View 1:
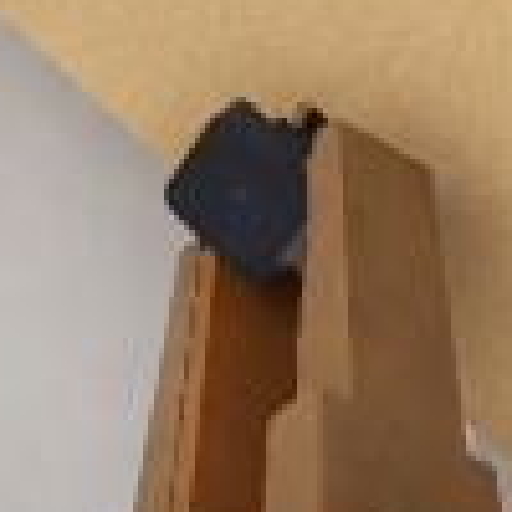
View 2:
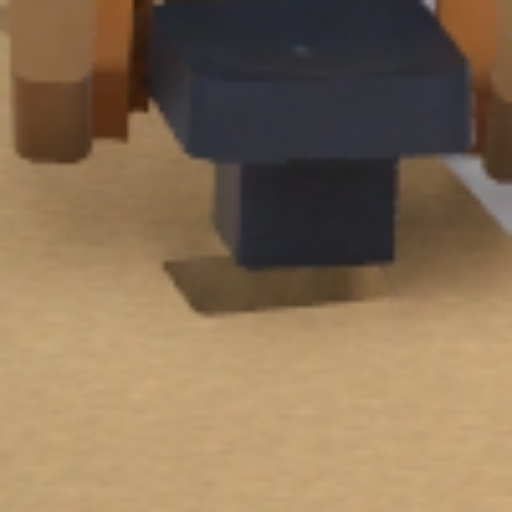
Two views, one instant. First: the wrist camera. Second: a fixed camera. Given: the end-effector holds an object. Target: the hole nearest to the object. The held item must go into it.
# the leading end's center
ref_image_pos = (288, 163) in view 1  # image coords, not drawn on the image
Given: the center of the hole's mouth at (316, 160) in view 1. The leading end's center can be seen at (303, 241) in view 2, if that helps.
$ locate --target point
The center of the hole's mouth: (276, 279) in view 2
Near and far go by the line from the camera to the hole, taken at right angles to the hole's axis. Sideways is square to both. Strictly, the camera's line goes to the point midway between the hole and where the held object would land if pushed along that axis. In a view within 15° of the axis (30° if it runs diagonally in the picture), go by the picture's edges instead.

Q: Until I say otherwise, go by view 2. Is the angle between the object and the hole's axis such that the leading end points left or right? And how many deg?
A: 4° left
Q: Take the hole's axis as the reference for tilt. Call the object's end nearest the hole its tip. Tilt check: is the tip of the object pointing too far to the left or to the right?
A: left
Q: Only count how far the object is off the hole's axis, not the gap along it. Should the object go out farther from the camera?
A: Yes
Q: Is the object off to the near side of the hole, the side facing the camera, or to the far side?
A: near
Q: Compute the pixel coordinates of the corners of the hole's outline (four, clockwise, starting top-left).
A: (157, 261), (353, 242), (398, 297), (198, 317)
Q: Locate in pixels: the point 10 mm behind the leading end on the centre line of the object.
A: (309, 63)
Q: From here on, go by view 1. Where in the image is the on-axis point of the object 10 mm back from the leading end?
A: (243, 194)
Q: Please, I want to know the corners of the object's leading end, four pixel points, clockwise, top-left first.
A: (279, 113), (333, 162), (297, 212), (245, 163)
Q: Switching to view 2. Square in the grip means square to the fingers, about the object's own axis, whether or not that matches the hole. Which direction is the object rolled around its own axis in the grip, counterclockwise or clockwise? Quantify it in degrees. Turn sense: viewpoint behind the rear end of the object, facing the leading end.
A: 12° counterclockwise
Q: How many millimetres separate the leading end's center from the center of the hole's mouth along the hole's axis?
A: 2.6 mm
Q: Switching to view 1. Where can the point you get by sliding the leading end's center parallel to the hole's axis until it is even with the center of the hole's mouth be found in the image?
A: (298, 155)
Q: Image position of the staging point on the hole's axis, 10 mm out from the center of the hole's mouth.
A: (278, 191)
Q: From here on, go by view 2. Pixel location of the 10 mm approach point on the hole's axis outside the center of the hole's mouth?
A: (270, 101)
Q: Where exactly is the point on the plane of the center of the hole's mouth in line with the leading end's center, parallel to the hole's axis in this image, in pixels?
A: (304, 288)
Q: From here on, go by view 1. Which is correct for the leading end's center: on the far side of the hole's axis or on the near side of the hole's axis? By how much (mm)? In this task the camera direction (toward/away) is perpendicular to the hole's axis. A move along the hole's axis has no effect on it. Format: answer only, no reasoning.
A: 1.6 mm to the far side
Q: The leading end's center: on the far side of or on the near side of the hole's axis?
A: Far side
